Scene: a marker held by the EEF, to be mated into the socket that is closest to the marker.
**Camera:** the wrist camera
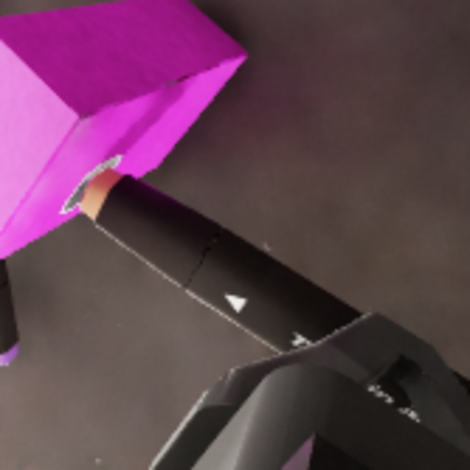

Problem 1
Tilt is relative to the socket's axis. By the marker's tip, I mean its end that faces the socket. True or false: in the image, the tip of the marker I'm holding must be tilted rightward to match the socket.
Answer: True
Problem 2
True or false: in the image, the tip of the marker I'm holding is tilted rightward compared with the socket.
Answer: False
